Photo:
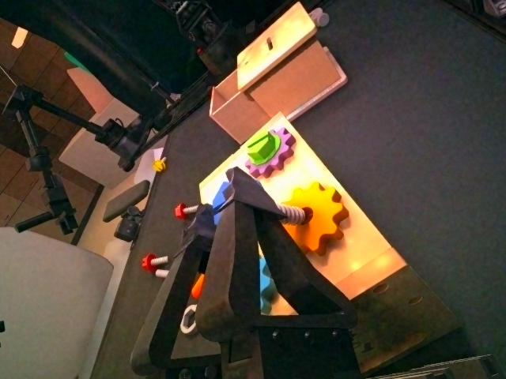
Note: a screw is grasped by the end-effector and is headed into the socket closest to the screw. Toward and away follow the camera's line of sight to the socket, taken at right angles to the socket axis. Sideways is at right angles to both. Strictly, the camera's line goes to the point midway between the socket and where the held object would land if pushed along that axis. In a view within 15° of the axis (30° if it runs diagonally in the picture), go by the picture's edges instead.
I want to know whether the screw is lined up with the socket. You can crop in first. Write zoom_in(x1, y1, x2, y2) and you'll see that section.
zoom_in(250, 180, 350, 280)
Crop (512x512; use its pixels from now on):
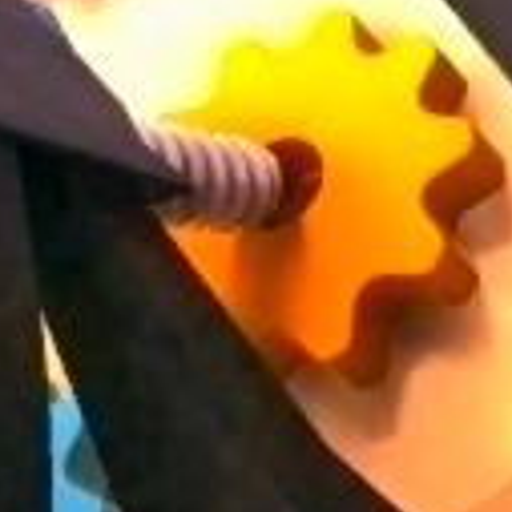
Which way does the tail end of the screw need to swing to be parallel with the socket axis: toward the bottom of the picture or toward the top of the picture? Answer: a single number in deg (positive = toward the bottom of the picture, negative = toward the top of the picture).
-20
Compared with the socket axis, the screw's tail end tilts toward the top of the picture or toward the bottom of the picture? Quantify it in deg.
20° down
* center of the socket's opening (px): (277, 182)
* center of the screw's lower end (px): (251, 184)
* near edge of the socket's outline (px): (307, 208)
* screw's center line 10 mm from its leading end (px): (199, 175)
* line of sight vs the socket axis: 44°
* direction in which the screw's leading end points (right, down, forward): [0.75, 0.17, 0.64]
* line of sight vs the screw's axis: 40°
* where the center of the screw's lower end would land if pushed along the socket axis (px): (267, 198)
